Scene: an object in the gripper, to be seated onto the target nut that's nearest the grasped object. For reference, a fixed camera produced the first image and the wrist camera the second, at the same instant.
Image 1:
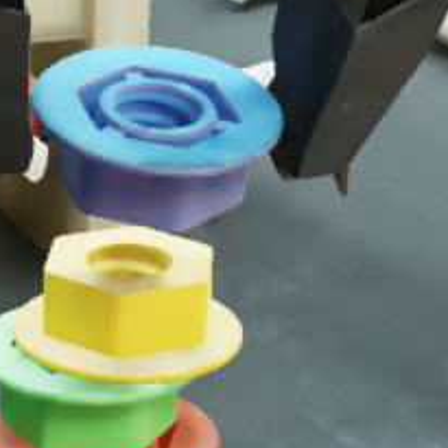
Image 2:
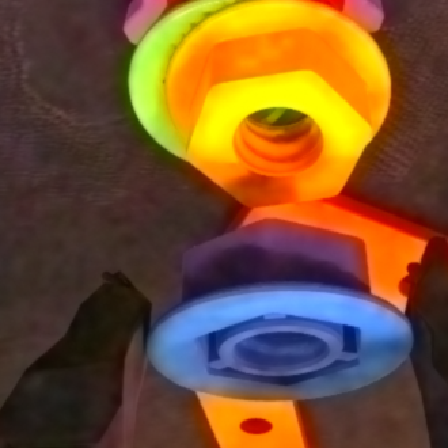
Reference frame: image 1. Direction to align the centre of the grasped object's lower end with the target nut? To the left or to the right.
Left

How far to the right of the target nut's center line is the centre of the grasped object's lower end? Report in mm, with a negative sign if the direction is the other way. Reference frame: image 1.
2

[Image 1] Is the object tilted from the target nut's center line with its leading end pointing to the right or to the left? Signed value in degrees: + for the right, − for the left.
-5

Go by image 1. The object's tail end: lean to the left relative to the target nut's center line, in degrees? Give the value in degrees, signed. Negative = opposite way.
-5

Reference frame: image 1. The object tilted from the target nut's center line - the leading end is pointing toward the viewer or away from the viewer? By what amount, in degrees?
10° away

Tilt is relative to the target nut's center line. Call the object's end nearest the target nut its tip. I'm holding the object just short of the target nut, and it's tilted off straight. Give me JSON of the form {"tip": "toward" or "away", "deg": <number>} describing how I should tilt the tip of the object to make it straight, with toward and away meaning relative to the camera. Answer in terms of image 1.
{"tip": "toward", "deg": 10}

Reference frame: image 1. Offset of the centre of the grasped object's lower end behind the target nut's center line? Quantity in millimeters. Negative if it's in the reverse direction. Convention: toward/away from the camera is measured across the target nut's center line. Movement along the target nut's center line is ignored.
-9

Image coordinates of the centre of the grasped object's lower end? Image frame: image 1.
[147, 182]

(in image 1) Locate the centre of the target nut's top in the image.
[129, 258]

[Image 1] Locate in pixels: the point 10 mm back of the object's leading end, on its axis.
[155, 119]

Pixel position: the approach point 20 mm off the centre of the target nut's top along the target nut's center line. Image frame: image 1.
[133, 128]

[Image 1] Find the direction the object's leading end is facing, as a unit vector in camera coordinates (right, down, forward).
[-0.09, 0.84, 0.54]

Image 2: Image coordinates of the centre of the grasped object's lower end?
[277, 270]

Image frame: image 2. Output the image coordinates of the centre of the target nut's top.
[277, 143]

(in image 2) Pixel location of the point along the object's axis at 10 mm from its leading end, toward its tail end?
[279, 337]

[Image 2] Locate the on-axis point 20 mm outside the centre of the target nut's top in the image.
[278, 249]

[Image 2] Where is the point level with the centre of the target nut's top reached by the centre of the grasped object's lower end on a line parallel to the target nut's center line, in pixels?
[276, 192]

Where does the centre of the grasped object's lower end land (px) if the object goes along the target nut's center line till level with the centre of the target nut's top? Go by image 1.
[144, 283]

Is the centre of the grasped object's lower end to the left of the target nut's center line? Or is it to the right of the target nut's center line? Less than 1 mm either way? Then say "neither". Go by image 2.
neither
